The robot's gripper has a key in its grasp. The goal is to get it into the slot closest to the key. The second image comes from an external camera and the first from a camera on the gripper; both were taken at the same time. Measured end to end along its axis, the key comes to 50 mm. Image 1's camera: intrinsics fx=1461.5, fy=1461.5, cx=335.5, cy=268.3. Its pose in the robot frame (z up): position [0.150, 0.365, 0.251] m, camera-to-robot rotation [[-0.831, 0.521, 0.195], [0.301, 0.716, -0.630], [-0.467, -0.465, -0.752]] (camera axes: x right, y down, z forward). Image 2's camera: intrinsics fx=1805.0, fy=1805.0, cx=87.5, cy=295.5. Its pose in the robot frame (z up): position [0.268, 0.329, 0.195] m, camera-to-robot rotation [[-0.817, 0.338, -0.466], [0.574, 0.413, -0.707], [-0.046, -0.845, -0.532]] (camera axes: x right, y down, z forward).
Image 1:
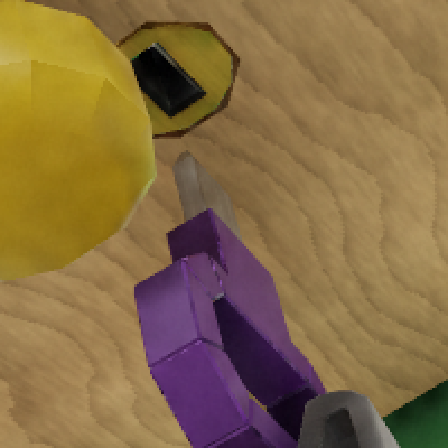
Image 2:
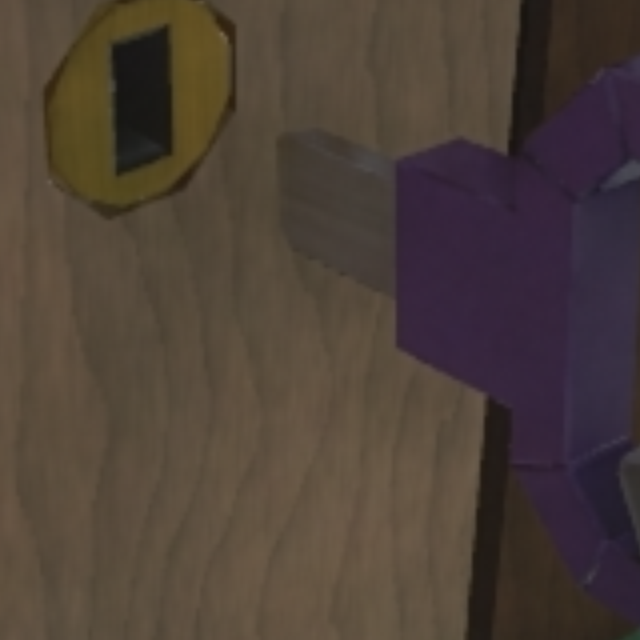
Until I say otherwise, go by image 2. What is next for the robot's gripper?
Swing the key's back end 4 deg down in the image and 6 deg away from the camera, pivoting on its leading end. Then push it straight in.
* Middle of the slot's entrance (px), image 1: [163, 81]
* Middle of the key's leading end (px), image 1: [198, 170]
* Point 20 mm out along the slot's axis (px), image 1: [202, 189]
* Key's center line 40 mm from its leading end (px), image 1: [262, 417]
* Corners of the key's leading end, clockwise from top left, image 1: [171, 154], [188, 144], [224, 186], [208, 195]
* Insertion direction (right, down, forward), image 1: [-0.31, -0.72, 0.62]
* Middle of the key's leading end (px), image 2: [283, 180]
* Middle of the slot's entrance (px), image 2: [141, 101]
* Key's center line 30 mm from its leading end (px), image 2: [594, 319]
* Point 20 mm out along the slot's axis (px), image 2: [306, 198]
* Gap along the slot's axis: 17.1 mm
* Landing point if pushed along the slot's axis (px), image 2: [145, 98]
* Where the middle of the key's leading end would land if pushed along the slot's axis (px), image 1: [165, 79]
